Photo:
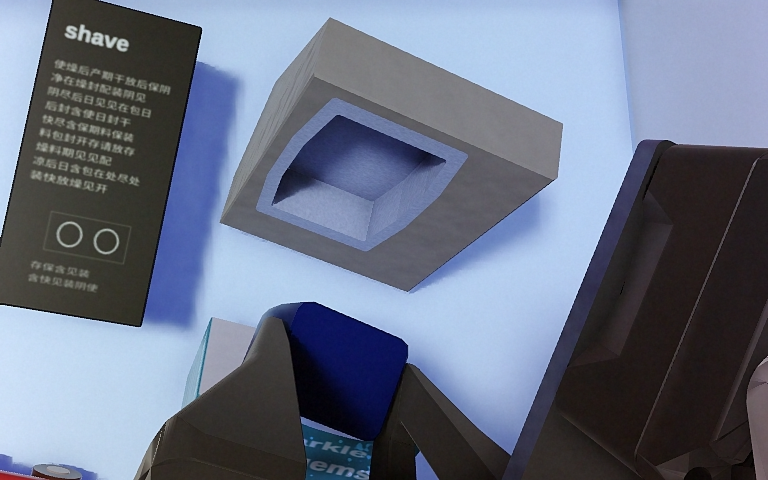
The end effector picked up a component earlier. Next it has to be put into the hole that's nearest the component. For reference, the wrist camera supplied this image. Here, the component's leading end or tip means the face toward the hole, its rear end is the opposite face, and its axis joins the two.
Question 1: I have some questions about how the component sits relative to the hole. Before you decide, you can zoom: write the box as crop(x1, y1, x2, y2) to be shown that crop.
crop(160, 30, 570, 440)
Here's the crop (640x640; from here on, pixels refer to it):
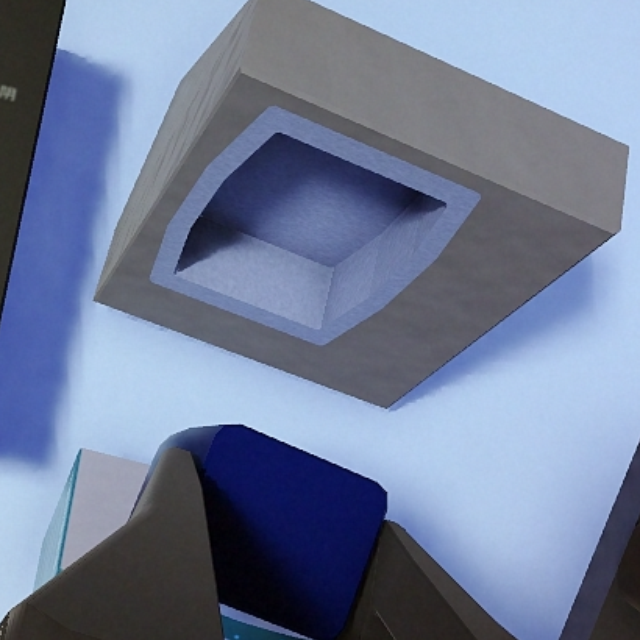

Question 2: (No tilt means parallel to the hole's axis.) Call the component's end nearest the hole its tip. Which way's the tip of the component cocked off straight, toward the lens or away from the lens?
Toward

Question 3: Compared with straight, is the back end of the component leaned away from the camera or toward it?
Away from the camera

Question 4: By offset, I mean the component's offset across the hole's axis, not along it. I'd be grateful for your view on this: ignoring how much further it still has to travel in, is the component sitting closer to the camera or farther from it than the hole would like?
closer

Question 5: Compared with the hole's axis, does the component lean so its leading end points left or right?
Right

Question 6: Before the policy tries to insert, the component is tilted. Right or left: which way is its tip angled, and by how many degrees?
Right, 8 degrees
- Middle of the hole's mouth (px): (300, 242)
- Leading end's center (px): (267, 461)
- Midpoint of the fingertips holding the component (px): (268, 518)
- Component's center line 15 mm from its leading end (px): (232, 552)
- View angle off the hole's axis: 58°

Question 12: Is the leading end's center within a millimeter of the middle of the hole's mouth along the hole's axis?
No
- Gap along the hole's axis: 41.9 mm
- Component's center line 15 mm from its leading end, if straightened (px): (246, 551)
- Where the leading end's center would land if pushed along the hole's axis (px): (318, 241)
